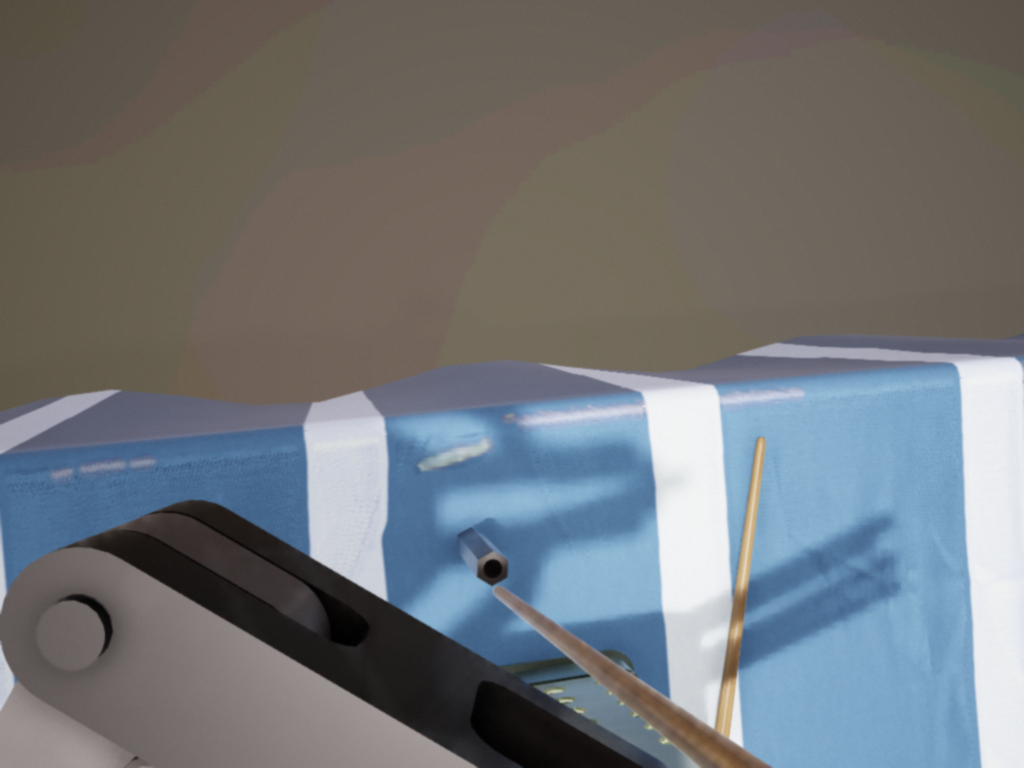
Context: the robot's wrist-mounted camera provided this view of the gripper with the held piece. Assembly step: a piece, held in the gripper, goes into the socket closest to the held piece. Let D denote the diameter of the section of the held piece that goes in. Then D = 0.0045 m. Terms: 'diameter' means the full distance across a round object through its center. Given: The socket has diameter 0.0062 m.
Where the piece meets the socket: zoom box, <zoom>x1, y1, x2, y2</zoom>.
<zoom>450, 520, 550, 620</zoom>
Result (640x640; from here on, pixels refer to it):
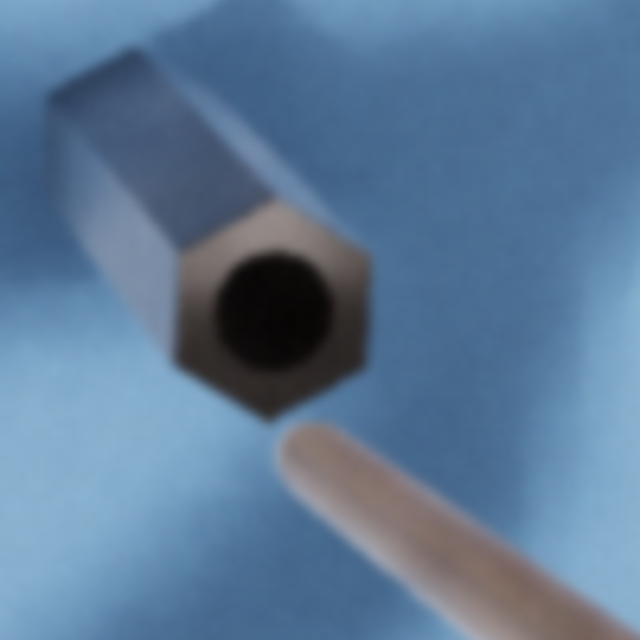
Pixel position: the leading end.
[302, 450]
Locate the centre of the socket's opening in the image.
[273, 311]
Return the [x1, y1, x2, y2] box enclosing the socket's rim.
[213, 250, 333, 371]
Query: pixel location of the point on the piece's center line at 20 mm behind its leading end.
[415, 534]
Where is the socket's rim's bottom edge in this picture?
[273, 372]
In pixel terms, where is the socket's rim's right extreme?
[333, 309]
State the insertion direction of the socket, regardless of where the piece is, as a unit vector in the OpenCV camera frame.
[-0.18, -0.01, 0.98]
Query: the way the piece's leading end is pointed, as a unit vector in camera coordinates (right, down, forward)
[-0.28, 0.00, 0.96]
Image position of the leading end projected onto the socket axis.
[315, 360]
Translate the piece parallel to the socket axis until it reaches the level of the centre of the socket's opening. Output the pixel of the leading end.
[260, 397]
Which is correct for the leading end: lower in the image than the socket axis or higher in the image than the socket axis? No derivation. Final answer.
Lower
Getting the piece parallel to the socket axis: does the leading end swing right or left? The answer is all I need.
Right
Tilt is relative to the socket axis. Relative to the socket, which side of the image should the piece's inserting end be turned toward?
Right
